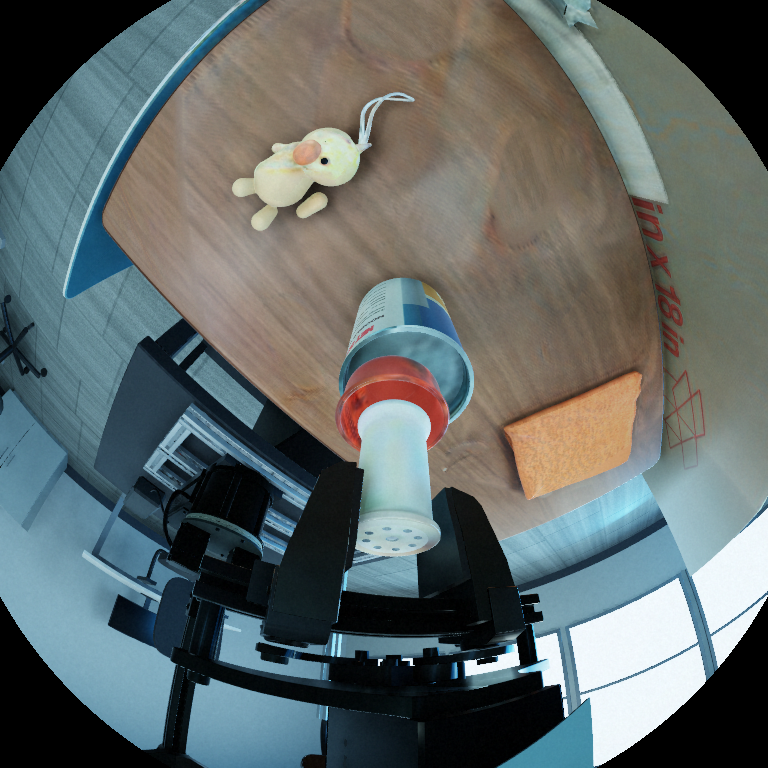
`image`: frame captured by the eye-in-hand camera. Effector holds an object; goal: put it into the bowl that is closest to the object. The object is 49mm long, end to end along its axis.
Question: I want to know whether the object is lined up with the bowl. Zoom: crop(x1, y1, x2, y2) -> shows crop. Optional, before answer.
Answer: crop(250, 360, 520, 630)
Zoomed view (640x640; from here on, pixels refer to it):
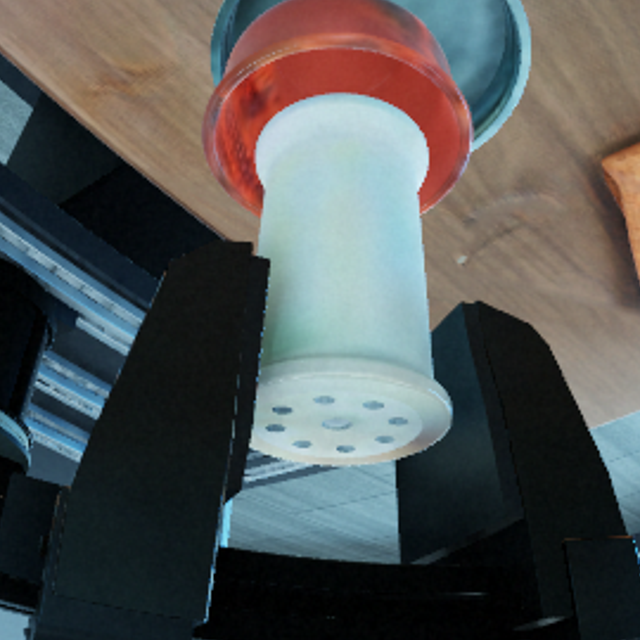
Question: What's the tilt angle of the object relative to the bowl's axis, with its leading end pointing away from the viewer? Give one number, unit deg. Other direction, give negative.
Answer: -1
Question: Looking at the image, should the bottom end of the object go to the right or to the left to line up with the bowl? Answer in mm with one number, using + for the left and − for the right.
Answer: 0.8
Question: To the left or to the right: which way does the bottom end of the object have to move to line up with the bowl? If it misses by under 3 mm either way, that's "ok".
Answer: ok
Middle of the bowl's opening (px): (337, 150)
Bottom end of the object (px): (341, 158)
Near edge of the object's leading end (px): (342, 92)
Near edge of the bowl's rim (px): (337, 49)
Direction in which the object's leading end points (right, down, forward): [0.04, -0.60, 0.80]
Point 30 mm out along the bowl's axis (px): (335, 293)
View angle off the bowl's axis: 43°
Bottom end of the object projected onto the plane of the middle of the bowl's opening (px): (341, 151)
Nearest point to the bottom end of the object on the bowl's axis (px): (337, 158)
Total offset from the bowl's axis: 0.8 mm
